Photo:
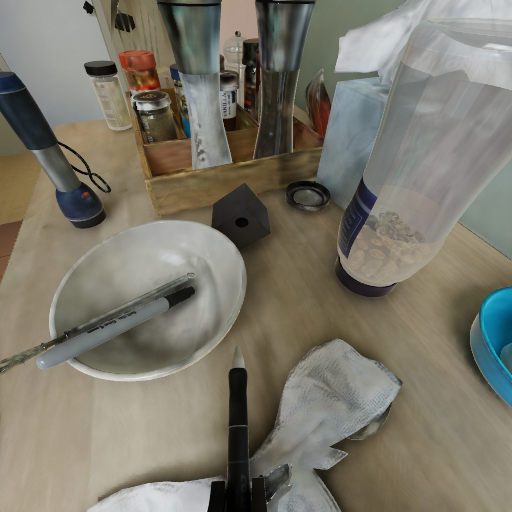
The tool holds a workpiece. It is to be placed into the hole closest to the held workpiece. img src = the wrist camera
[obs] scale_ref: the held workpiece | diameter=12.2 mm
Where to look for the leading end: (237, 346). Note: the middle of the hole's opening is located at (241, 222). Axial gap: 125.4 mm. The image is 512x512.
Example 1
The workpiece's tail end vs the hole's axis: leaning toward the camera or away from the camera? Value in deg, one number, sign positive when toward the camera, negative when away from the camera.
0
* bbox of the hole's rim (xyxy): [235, 217, 248, 227]
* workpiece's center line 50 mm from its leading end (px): (238, 437)
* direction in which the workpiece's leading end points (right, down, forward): [-0.05, -0.75, 0.66]
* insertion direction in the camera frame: [-0.06, -0.75, 0.66]
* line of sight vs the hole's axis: 41 deg
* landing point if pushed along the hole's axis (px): (236, 224)
